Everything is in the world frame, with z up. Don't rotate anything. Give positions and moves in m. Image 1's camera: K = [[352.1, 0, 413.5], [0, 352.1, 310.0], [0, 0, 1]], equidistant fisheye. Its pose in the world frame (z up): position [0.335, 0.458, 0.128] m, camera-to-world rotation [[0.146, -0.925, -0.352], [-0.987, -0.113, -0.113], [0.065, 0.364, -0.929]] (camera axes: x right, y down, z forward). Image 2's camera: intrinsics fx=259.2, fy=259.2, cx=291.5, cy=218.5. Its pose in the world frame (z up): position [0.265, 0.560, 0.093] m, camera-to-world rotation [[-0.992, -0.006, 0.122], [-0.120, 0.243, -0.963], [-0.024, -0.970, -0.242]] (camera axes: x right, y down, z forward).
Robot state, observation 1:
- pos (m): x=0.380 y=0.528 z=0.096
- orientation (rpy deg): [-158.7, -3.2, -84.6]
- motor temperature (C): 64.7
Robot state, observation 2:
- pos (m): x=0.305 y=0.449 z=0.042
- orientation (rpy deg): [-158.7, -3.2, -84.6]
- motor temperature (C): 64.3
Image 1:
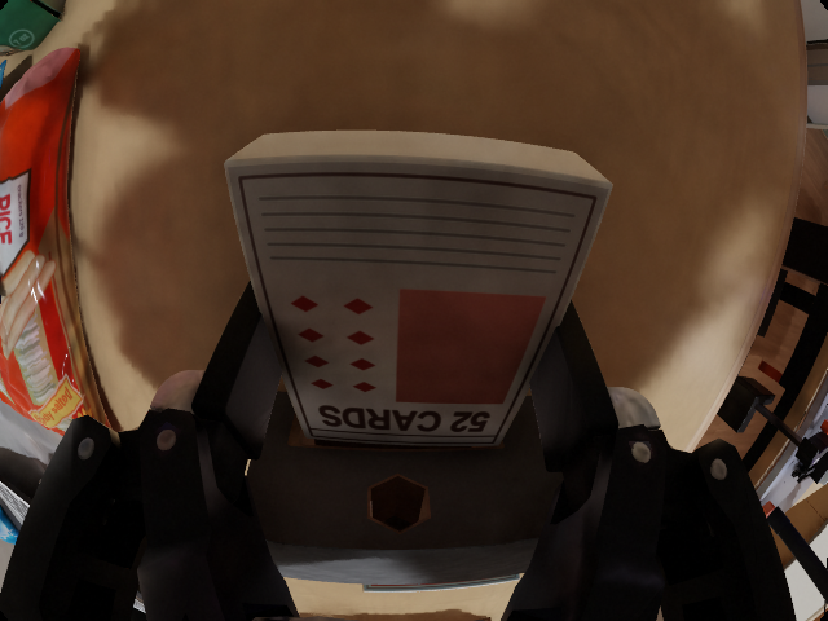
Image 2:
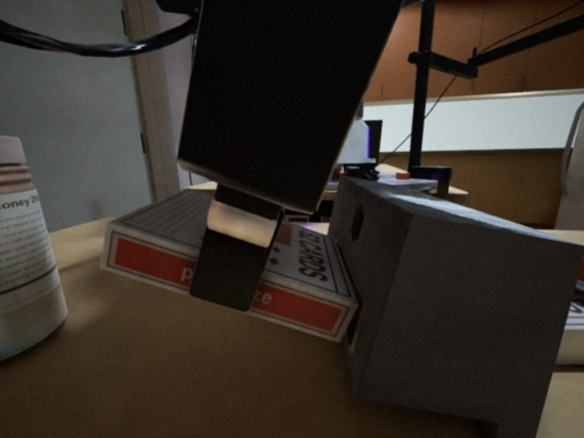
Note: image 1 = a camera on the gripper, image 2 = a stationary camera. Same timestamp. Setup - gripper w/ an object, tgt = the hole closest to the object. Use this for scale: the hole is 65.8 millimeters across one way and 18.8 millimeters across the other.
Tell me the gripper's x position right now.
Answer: 0.305 m
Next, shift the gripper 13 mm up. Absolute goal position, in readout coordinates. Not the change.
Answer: x=0.305 y=0.449 z=0.055
